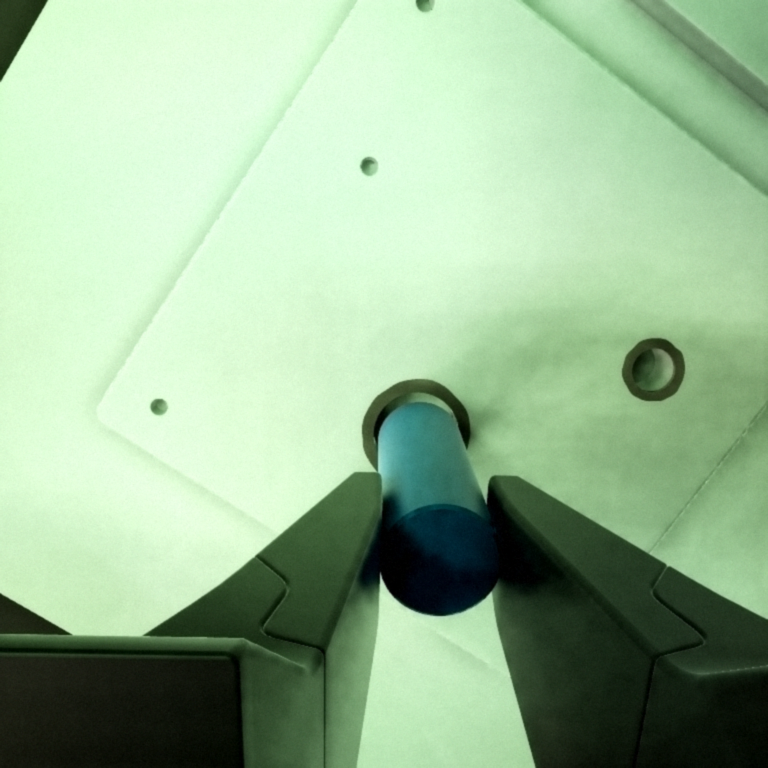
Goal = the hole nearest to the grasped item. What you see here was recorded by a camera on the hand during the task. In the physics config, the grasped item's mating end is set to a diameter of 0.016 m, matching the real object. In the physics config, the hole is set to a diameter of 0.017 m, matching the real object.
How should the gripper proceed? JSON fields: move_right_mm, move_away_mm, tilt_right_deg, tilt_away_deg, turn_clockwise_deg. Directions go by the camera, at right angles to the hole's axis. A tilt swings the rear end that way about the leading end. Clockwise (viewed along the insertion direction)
{"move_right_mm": -0.2, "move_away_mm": -0.2, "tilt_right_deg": 3, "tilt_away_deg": -2, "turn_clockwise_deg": 0}
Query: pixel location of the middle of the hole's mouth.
(416, 434)
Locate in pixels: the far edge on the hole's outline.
(429, 473)
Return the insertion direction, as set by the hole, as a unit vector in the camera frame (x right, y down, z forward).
[-0.05, -0.19, 0.98]
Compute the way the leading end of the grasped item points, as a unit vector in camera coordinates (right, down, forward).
[-0.01, -0.24, 0.97]
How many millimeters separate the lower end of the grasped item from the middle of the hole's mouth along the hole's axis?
4.2 mm
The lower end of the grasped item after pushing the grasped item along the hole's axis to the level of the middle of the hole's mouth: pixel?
(417, 435)
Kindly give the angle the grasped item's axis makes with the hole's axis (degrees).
3.7 deg
